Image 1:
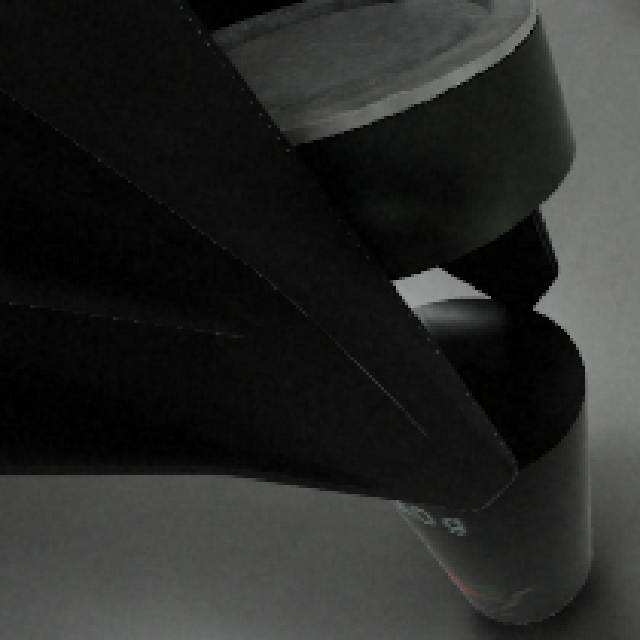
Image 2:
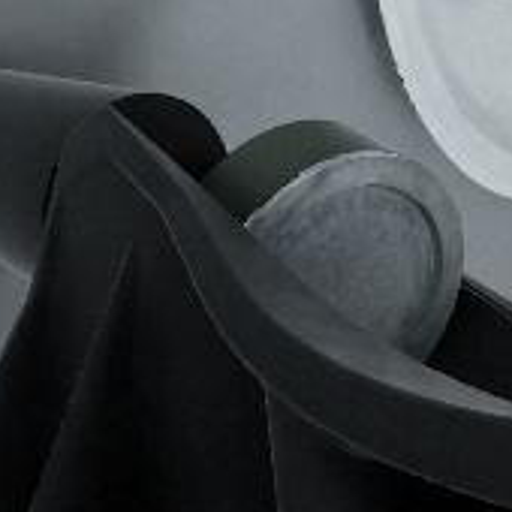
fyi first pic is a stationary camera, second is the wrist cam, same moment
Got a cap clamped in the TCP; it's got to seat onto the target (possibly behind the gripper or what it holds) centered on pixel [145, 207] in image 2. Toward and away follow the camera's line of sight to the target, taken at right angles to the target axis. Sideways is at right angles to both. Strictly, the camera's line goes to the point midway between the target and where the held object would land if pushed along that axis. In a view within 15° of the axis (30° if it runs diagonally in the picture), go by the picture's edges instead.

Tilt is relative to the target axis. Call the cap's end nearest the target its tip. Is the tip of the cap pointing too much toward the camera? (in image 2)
No
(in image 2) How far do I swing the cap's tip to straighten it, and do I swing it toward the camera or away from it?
4°, toward the camera
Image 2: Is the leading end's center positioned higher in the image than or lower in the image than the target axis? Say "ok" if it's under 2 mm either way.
ok
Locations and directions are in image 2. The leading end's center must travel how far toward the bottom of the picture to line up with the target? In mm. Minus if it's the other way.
0
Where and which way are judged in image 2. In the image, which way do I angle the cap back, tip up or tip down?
Tip down
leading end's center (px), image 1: [399, 179]
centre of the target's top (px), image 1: [466, 380]
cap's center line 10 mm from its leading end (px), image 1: [341, 78]
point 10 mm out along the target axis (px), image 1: [451, 340]
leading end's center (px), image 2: [290, 254]
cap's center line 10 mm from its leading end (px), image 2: [332, 290]
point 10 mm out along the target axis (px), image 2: [179, 218]
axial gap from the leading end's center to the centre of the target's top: 36 mm
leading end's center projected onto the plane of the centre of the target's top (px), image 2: [145, 205]
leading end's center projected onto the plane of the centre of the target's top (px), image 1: [468, 380]
